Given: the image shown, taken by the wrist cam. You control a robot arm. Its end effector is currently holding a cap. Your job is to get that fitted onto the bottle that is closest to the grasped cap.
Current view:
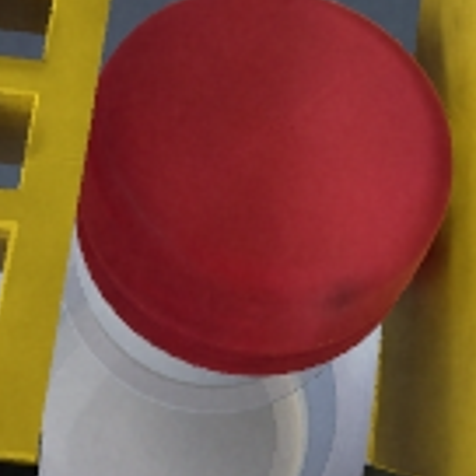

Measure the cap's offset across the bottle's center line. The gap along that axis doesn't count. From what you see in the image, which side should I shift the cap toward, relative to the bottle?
The left

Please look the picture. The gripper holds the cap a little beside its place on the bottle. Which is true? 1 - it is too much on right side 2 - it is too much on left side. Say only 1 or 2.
1

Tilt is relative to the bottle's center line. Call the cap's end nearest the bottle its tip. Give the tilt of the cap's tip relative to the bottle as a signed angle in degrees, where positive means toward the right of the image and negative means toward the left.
-5°

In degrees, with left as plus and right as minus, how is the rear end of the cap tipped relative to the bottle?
-5°

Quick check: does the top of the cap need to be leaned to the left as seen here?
Yes.

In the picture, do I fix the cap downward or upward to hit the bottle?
Fix it upward in the picture.

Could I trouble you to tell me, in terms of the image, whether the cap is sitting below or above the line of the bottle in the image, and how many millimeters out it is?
Below, 0.8 mm

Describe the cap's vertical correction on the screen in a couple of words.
Move it up

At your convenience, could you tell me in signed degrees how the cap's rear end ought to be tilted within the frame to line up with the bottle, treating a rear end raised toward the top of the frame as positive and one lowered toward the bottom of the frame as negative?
-15°

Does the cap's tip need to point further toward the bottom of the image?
No
